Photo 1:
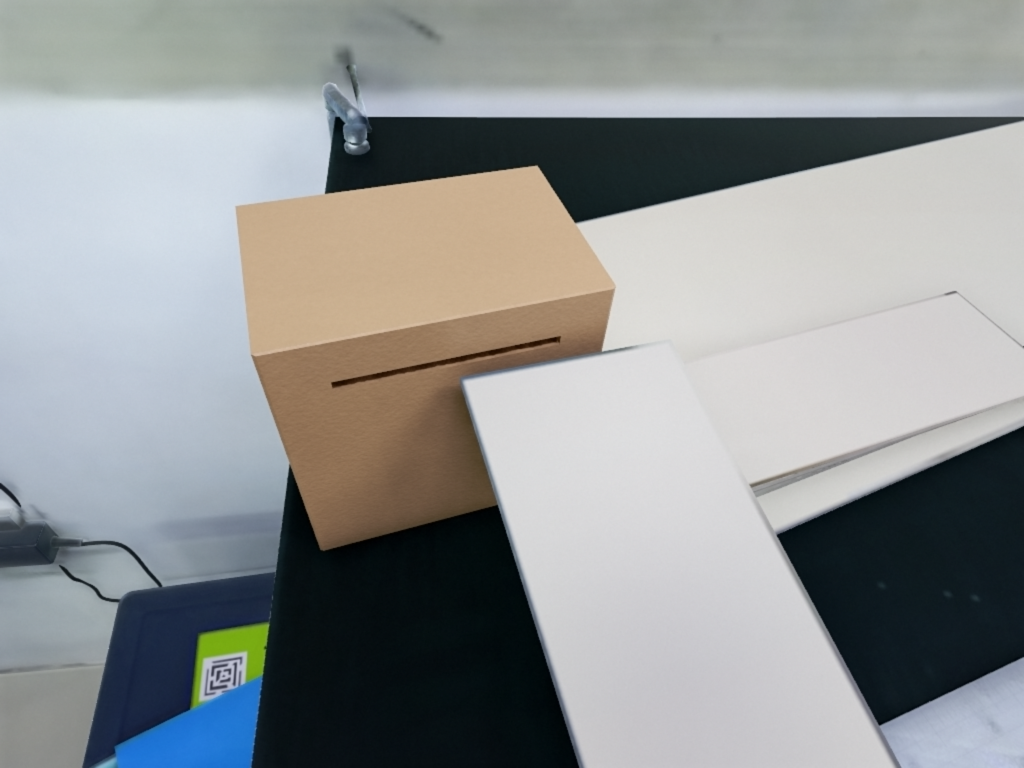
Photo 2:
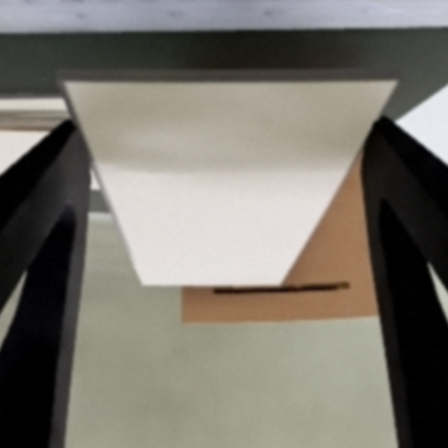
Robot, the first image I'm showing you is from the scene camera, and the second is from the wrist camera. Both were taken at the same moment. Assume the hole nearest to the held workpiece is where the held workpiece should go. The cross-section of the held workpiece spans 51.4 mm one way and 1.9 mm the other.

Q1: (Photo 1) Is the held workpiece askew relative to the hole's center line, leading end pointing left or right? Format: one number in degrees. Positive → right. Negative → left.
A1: 3
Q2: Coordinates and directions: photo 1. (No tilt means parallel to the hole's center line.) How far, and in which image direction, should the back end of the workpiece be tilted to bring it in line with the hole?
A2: 3° to the right
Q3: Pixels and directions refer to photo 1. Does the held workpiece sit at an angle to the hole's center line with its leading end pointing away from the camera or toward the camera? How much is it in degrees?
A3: toward, 6°
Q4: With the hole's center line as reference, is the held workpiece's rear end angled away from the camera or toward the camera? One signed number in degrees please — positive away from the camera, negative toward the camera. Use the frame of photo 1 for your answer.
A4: 6
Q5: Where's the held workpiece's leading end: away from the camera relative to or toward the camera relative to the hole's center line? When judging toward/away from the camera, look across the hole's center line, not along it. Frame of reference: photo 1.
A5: away
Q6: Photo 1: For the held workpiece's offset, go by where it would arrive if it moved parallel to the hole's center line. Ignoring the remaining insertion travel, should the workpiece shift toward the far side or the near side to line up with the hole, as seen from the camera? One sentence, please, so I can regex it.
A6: It should shift toward the near side.
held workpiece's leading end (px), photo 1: [568, 358]
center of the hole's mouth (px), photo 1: [451, 362]
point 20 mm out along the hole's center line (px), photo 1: [476, 431]
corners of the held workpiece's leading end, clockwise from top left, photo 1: [460, 377], [669, 336], [667, 341], [459, 382]
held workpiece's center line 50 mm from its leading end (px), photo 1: [655, 563]
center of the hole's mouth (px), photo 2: [282, 288]
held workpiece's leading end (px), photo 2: [211, 283]
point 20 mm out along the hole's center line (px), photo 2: [288, 285]
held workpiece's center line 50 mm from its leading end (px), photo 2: [214, 253]
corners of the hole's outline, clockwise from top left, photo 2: [213, 286], [349, 281], [349, 288], [213, 293]
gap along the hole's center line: 4.2 mm
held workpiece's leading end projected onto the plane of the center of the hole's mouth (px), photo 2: [211, 284]
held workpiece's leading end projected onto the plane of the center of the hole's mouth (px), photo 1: [561, 346]
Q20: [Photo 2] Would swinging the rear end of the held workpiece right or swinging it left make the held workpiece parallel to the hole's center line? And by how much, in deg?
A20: left, 1°
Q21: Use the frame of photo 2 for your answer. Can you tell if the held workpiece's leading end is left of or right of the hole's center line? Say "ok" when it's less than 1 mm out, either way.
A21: left
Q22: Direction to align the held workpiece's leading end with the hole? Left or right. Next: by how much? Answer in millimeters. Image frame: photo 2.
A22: right, 26.7 mm
